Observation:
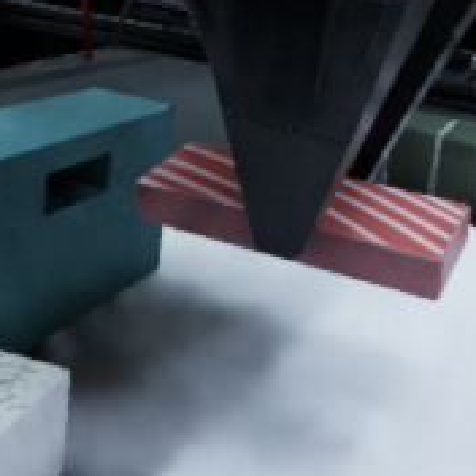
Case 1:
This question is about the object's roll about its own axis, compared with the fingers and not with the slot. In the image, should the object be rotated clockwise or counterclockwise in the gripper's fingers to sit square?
clockwise
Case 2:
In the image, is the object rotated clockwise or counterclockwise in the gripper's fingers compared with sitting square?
counterclockwise
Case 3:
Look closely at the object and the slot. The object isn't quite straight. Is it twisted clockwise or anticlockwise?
anticlockwise
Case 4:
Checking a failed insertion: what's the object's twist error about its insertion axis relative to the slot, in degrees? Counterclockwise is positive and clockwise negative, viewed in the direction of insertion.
13°
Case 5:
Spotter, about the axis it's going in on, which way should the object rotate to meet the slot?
Clockwise
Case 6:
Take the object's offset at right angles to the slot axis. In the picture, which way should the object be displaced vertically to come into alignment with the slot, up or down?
Down
